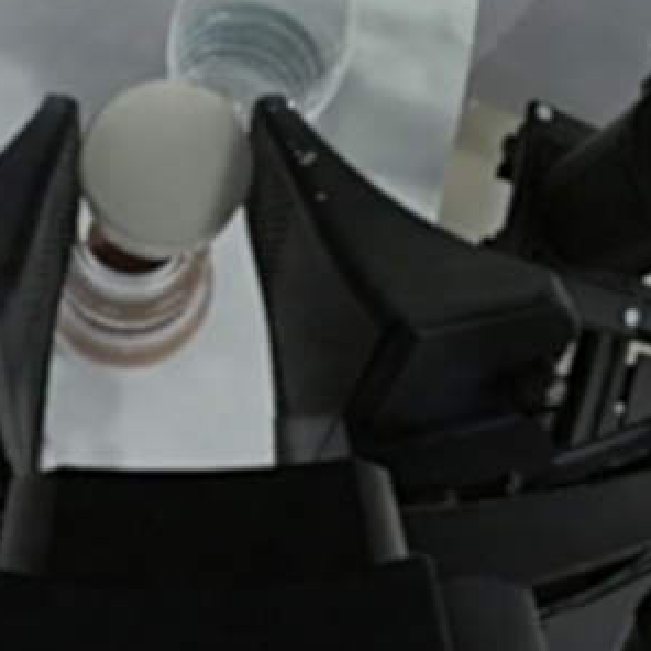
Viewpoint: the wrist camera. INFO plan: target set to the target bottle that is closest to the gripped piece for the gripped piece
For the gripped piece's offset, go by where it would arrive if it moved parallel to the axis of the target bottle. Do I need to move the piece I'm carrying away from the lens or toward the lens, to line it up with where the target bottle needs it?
I need to move it toward the lens.

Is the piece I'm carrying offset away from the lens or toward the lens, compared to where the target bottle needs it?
It's offset away from the lens.

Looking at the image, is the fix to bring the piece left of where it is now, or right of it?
The fix is to bring it left.

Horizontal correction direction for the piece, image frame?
left

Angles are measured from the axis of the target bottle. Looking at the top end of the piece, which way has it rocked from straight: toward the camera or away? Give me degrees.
Toward the camera, 3°
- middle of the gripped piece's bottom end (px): (162, 179)
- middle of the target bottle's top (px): (134, 224)
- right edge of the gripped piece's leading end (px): (241, 191)
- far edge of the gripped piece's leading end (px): (175, 106)
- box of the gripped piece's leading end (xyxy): [82, 105, 242, 258]

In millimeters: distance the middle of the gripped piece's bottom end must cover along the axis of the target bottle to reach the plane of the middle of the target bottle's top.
Unclear when looking along the axis: probably 0 to 8 mm. A side view would settle it.
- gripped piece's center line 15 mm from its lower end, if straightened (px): (168, 154)
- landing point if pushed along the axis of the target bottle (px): (162, 183)
